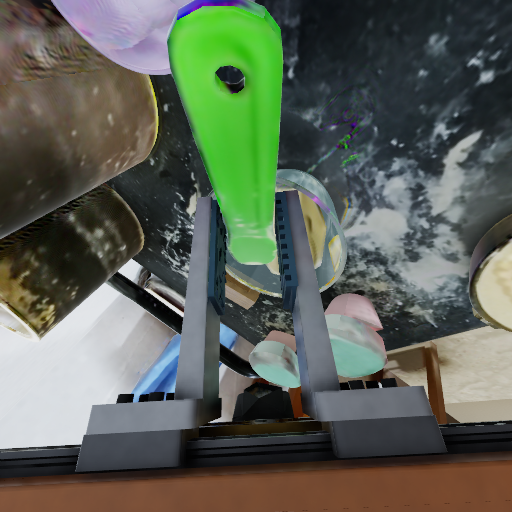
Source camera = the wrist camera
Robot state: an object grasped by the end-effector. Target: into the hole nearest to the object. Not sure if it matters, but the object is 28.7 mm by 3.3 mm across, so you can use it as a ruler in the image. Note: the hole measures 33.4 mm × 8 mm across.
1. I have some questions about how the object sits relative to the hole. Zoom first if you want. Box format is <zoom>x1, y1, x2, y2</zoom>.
<zoom>190, 140, 350, 300</zoom>
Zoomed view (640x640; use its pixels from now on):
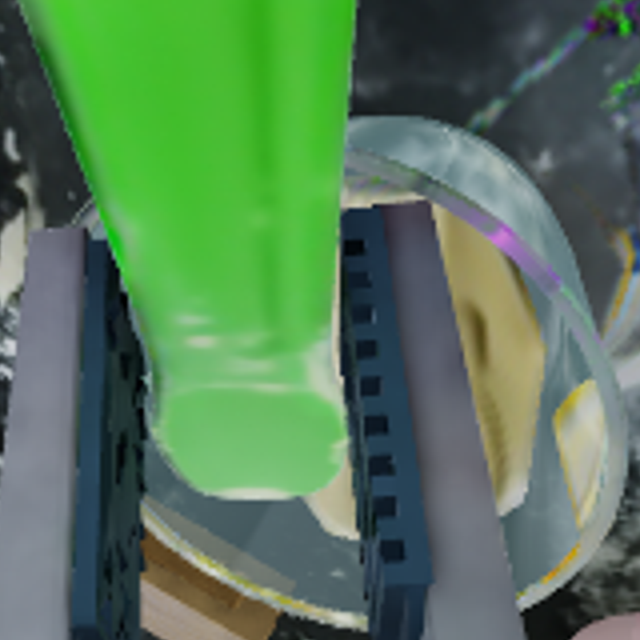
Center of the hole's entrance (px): [180, 557]
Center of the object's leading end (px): [259, 491]
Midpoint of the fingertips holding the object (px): [238, 294]
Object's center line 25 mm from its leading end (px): [253, 452]
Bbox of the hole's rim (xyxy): [106, 505, 254, 610]
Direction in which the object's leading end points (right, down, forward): [0.03, 0.27, 0.96]
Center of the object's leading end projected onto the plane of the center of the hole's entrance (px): [228, 553]
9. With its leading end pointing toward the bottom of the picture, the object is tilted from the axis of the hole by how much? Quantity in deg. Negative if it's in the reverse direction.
-2.1
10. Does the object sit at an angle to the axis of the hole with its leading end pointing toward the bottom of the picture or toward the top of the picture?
Up
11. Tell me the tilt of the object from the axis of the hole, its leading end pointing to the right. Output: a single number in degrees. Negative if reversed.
9.9
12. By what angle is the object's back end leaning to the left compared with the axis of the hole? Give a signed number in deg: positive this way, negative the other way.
9.9
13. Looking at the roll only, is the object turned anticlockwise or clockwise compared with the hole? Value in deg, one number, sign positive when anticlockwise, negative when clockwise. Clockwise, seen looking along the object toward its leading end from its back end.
29.7
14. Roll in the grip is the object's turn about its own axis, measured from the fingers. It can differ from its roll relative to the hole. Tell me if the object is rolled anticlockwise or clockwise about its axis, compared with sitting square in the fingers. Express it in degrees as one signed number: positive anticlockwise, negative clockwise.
-3.3
